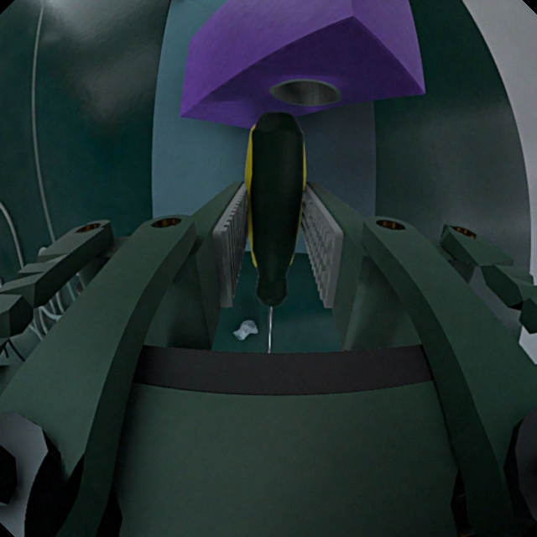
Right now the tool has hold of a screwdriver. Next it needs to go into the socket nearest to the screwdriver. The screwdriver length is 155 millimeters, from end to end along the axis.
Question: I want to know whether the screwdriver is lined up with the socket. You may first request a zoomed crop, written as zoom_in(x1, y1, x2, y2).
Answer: zoom_in(140, 0, 470, 330)
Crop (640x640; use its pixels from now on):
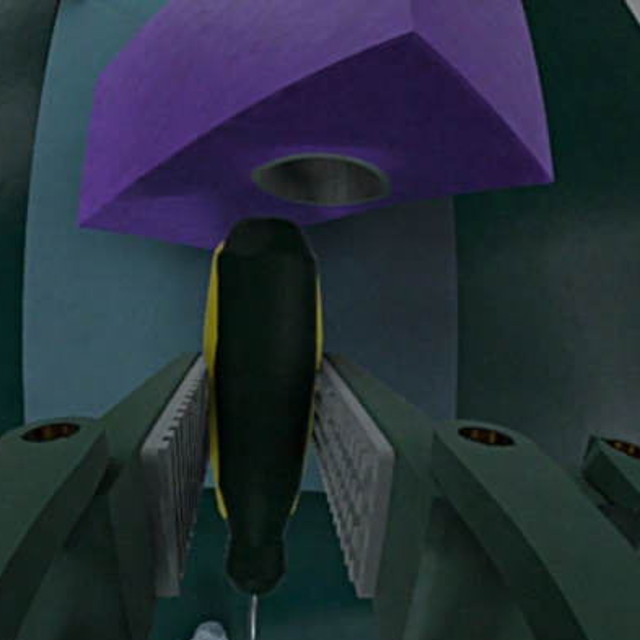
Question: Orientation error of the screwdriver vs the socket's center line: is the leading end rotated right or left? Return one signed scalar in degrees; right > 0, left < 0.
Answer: 0
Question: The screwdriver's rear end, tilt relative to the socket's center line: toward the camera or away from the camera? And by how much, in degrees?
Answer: Away, 9 degrees
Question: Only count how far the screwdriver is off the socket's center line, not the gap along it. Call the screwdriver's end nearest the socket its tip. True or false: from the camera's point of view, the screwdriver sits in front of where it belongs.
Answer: True
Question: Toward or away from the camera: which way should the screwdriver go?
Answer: Away from the camera
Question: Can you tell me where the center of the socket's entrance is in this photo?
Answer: (322, 182)
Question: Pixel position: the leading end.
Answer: (267, 217)
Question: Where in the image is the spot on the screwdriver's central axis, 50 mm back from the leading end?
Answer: (259, 430)
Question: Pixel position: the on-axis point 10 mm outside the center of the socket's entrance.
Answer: (321, 220)
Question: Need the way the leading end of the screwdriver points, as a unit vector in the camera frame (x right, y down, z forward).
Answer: [0.03, -0.91, -0.41]
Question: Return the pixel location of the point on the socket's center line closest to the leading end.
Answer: (321, 223)
